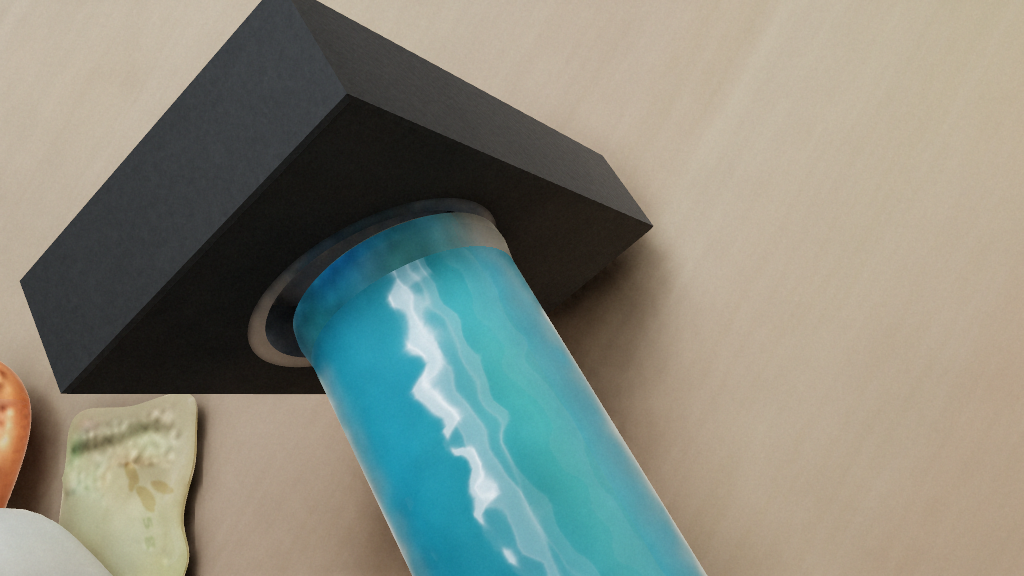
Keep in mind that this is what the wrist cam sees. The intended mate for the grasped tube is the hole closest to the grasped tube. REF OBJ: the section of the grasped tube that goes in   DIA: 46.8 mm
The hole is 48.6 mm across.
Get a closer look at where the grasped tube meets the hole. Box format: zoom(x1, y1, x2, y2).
zoom(100, 26, 650, 576)
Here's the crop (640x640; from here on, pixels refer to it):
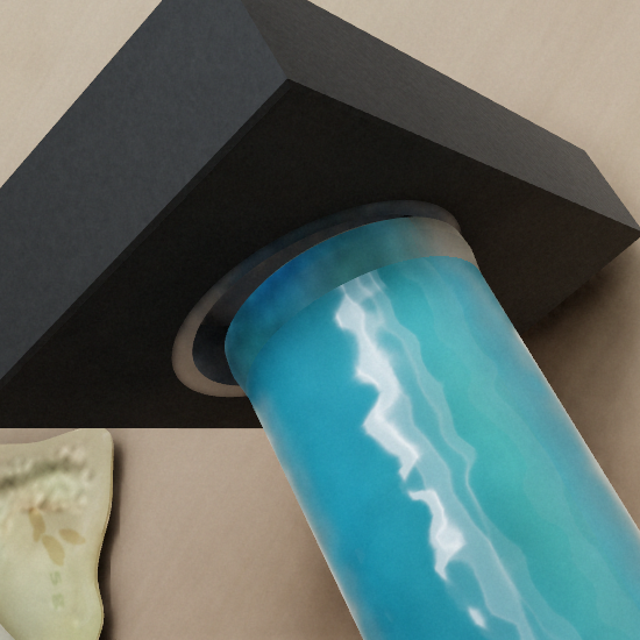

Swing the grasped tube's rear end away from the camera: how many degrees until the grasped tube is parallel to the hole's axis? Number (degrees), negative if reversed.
+1

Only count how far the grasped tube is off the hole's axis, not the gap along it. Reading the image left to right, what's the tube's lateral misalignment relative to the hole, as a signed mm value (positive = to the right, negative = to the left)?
+4.0 mm

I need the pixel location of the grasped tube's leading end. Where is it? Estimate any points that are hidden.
(346, 297)

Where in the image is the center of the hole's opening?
(324, 305)

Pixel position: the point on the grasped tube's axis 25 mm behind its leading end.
(409, 414)

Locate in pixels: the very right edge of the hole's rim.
(443, 239)

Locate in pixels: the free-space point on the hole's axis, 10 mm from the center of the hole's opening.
(349, 350)

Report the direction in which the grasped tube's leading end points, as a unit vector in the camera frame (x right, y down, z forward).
[-0.48, -0.78, 0.40]

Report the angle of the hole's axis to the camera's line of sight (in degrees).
64°

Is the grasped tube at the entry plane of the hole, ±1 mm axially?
yes

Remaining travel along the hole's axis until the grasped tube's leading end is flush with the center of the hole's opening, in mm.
0.8 mm

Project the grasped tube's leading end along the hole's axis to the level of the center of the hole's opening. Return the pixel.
(344, 294)
